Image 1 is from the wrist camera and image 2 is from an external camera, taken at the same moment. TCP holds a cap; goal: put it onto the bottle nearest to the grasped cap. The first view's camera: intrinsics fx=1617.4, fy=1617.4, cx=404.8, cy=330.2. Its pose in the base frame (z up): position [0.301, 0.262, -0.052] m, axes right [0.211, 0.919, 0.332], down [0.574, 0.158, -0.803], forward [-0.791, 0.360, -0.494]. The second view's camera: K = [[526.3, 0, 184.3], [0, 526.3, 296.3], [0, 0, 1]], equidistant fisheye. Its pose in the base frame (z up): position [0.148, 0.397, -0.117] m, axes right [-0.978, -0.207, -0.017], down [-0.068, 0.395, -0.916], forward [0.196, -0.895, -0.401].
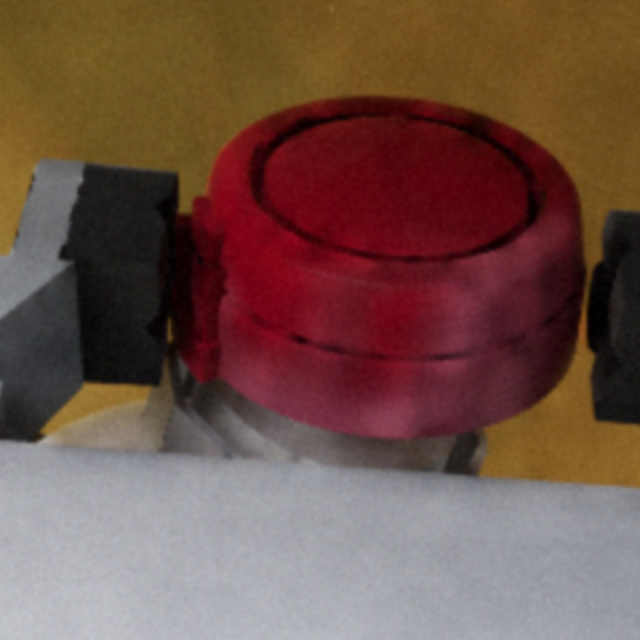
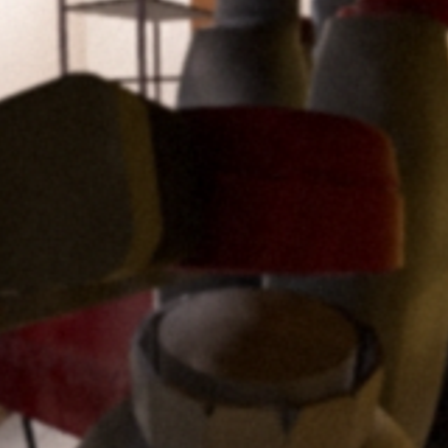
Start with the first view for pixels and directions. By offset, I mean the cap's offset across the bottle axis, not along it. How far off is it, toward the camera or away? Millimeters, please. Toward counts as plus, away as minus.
+1.6 mm

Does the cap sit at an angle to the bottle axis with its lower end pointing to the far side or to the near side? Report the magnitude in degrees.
7° to the far side

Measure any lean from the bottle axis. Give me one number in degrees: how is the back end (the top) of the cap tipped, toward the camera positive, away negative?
+7°

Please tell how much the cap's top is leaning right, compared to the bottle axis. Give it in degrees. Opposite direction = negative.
-14

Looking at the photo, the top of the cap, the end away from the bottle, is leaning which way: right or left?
left

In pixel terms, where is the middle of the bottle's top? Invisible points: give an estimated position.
(334, 387)

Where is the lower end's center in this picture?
(374, 319)

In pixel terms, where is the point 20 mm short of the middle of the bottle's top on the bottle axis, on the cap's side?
(390, 246)

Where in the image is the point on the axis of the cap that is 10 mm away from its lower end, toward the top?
(381, 245)

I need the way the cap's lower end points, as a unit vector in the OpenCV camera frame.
[-0.08, 0.81, 0.58]

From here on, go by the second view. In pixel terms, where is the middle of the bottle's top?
(258, 327)

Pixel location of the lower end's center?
(247, 258)

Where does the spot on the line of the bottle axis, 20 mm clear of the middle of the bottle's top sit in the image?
(263, 201)

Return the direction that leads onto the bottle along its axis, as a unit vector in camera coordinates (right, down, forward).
[0.02, 0.92, 0.40]

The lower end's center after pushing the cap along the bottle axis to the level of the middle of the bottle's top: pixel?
(245, 328)

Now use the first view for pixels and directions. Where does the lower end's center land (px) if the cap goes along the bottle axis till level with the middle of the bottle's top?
(342, 398)

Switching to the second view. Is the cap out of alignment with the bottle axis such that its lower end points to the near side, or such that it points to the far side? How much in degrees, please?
15° to the near side
